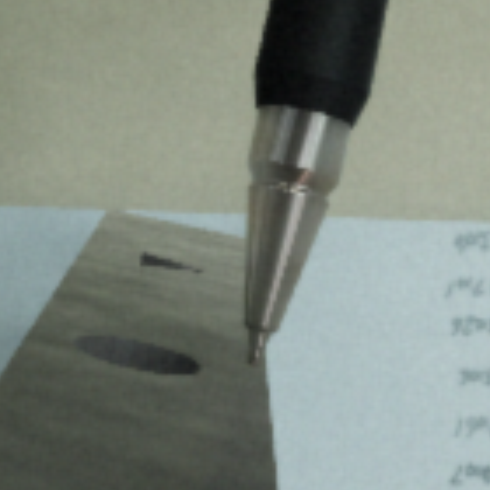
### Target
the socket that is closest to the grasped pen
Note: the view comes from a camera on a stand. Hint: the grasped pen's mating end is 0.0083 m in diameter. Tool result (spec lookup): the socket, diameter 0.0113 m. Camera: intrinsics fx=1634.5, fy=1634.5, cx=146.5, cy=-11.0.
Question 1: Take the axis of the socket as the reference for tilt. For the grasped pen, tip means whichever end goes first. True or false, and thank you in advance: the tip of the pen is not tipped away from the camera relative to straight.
True
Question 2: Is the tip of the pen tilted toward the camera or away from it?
toward
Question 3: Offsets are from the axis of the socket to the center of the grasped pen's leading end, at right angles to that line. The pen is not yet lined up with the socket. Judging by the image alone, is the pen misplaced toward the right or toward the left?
Toward the right
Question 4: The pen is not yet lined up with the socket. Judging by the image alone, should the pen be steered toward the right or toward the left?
Toward the left
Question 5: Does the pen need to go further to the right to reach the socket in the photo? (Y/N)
N
